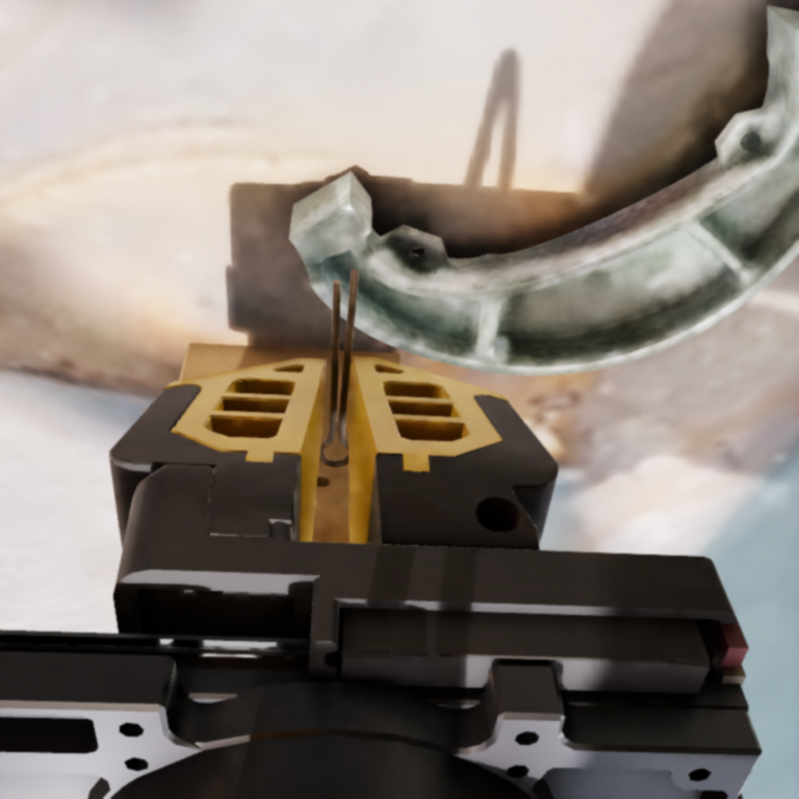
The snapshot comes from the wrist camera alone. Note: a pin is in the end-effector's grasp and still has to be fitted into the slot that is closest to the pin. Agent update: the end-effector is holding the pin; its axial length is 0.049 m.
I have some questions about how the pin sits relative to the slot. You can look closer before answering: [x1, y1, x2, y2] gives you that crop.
[270, 340, 420, 490]
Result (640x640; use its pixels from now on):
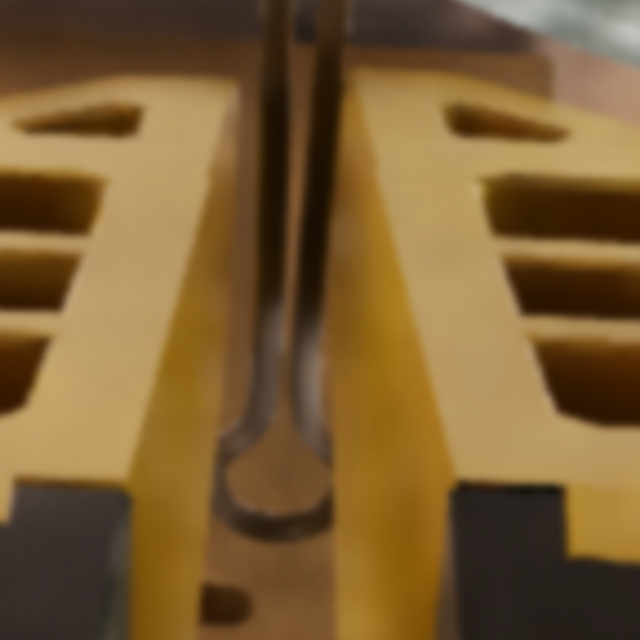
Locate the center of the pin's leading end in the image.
(275, 539)
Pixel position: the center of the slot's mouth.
(157, 601)
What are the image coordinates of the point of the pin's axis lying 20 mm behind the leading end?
(292, 227)
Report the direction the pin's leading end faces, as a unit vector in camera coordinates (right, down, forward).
[-0.08, 0.79, 0.61]
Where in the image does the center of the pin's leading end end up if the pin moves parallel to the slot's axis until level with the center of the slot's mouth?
(272, 604)
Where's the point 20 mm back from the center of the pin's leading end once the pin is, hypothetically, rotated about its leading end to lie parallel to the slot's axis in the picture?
(291, 235)
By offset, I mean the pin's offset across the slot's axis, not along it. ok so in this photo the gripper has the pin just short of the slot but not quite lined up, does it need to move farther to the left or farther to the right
farther to the left
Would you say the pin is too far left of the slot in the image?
No
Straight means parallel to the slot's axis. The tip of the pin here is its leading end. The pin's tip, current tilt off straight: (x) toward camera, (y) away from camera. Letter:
x
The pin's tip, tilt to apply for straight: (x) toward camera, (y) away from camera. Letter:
y
